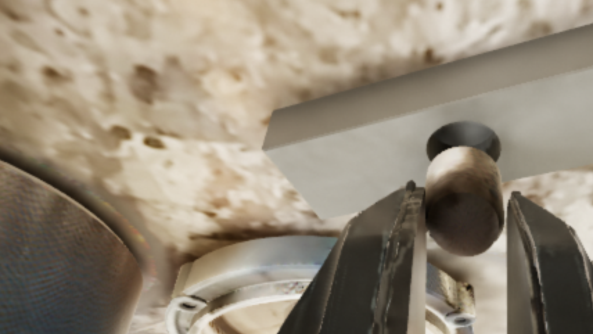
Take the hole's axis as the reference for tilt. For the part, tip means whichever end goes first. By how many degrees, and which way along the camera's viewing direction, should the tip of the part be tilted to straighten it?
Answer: 19.1° toward the camera
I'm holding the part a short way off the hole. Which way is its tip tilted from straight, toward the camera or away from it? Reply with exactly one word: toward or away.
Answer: away
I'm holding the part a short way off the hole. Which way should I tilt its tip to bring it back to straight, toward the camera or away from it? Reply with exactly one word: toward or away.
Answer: toward
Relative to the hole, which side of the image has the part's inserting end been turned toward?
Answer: Right
